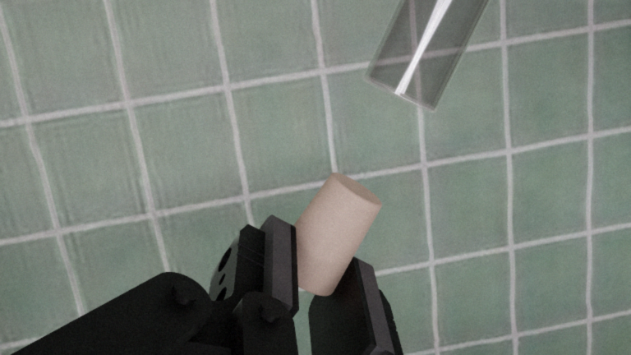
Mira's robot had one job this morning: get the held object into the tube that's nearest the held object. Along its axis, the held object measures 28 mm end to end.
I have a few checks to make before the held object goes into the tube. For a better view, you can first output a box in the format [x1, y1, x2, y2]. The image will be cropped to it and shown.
[200, 65, 490, 355]
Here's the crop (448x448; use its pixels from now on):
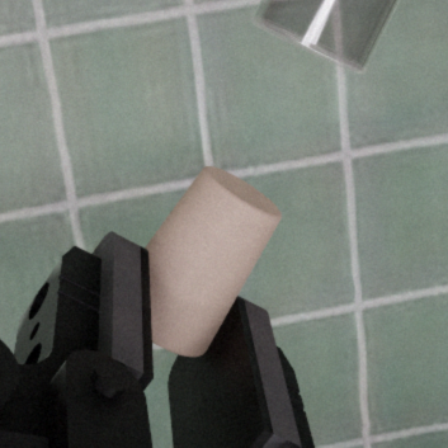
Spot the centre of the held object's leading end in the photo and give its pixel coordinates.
(244,190)
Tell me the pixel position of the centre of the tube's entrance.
(306,48)
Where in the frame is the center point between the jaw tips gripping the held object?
(159,332)
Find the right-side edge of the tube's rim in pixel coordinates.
(356,71)
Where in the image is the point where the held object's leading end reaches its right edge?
(283,215)
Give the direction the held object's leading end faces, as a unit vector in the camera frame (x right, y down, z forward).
[0.52, -0.83, -0.21]
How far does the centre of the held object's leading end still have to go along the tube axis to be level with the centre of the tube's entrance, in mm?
25.5 mm
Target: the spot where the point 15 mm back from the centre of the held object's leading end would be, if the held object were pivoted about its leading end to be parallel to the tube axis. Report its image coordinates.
(206,268)
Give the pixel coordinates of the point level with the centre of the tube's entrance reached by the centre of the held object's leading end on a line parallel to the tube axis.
(311,49)
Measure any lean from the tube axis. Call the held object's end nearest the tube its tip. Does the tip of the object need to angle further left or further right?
Further left
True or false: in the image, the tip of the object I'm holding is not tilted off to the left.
True
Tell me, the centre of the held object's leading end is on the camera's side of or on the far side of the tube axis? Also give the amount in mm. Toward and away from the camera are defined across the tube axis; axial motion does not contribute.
Unclear from this view: somewhere between 12.0 mm to the camera's side and 9.0 mm to the far side. I'd look again from closer, or from another side.
